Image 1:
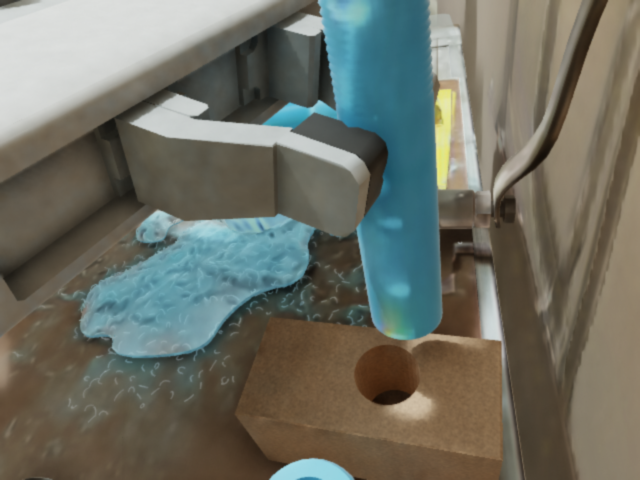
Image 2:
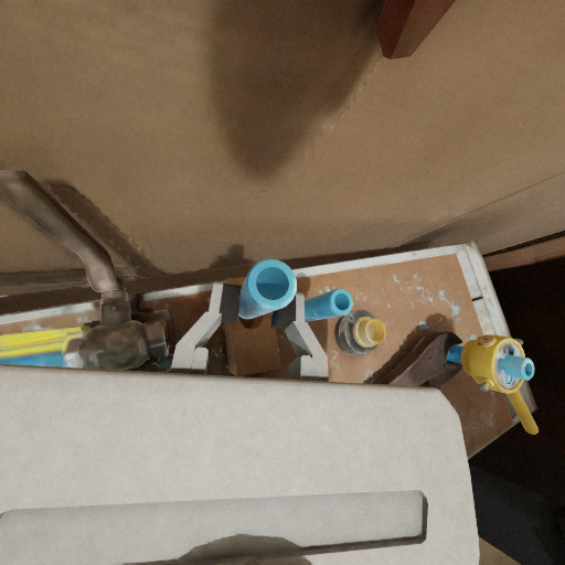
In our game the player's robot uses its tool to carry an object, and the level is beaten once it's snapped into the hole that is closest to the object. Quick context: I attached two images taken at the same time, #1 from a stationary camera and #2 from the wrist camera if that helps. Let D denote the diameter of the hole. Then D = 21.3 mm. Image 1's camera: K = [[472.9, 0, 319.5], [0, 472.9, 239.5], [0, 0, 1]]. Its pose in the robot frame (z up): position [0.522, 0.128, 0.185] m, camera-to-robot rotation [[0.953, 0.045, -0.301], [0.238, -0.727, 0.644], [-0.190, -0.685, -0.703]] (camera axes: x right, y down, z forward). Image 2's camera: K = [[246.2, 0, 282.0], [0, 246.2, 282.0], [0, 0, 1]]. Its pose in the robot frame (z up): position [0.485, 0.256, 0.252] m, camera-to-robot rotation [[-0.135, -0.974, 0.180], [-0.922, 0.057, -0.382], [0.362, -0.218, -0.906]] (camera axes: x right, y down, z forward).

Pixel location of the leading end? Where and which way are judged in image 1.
(406, 313)

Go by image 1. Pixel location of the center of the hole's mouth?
(386, 373)

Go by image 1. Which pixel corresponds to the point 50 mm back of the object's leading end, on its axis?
(390, 166)

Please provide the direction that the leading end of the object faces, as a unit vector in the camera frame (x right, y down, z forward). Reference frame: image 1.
[0.18, 0.78, 0.60]

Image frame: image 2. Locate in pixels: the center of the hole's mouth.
(251, 316)

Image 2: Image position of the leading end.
(248, 305)

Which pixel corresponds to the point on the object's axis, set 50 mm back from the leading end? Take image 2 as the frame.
(256, 297)

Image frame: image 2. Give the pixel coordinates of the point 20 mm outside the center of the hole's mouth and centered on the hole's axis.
(257, 313)

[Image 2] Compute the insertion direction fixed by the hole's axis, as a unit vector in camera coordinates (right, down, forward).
[-0.36, 0.22, 0.91]

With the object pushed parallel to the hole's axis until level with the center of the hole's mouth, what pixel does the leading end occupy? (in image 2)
(241, 309)

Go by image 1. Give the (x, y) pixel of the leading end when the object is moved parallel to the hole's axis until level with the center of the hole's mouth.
(410, 354)

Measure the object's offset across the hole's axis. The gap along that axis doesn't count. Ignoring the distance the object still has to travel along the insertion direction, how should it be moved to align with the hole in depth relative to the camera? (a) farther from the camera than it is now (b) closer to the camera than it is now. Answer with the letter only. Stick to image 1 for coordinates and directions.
b

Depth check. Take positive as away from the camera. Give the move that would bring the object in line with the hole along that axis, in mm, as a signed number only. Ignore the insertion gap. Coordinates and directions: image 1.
-5.9

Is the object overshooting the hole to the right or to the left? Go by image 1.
right

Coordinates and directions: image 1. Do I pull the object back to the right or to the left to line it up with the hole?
left

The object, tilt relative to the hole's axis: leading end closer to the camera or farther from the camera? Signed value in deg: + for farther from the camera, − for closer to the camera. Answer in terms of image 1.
-8.2

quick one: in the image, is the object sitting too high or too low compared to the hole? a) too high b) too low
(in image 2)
a

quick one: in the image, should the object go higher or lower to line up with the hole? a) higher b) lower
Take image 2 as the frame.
b
